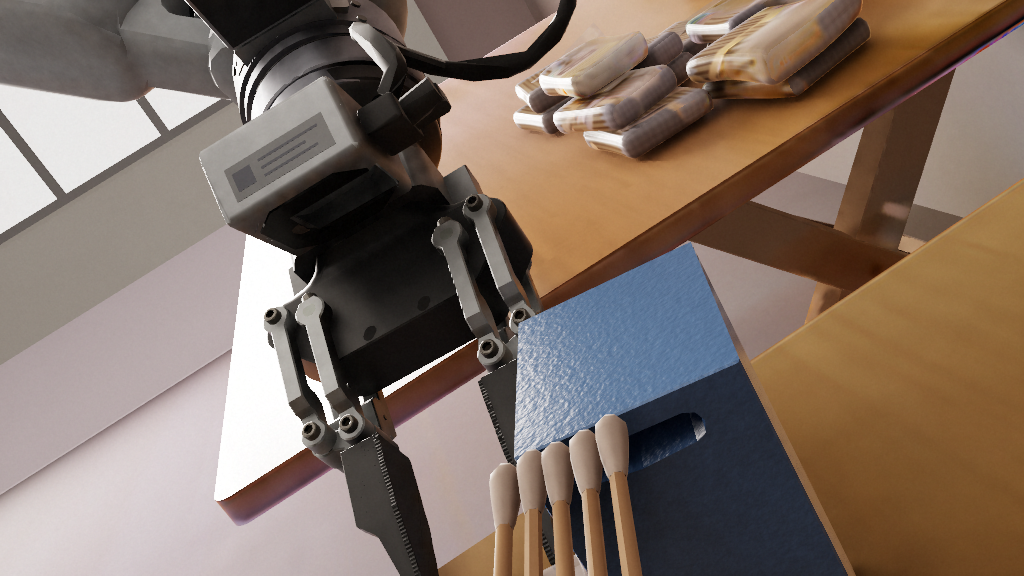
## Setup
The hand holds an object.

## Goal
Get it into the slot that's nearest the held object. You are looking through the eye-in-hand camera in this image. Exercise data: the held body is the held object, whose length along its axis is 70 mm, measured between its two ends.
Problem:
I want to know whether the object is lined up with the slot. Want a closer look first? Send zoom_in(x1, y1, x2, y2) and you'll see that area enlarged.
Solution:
zoom_in(280, 66, 790, 576)
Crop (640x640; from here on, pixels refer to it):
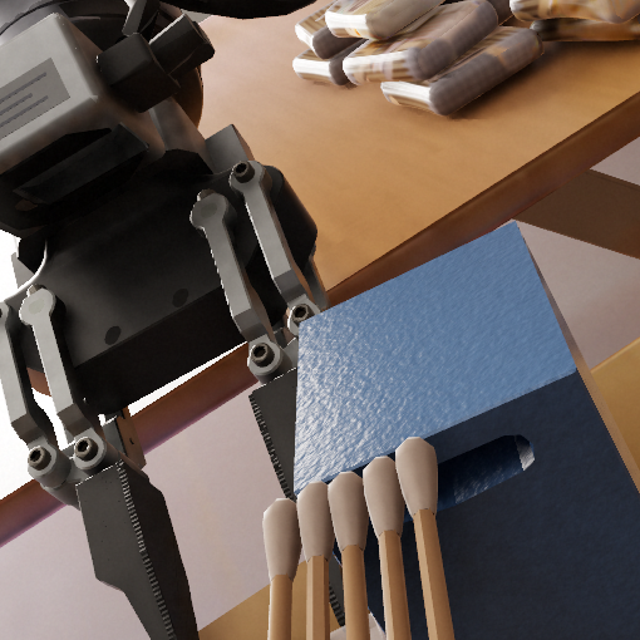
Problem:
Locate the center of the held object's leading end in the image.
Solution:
(351, 474)
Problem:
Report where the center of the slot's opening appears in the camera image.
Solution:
(448, 484)
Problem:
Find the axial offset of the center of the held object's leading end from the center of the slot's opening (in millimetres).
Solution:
3.1 mm
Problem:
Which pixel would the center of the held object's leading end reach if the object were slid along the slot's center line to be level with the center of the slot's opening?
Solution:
(350, 459)
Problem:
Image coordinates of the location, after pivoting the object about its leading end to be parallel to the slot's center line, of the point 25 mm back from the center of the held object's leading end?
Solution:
(357, 624)
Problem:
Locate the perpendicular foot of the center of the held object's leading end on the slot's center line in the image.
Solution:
(450, 499)
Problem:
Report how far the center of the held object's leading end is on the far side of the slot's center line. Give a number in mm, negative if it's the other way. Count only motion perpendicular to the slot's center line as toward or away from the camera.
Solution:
-4.7
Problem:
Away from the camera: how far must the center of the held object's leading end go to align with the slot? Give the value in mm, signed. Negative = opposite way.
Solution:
4.7
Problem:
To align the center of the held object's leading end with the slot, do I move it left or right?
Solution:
right
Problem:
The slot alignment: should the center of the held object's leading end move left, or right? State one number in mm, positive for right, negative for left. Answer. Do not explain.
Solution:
10.9
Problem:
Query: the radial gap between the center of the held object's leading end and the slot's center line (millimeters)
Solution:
11.9 mm
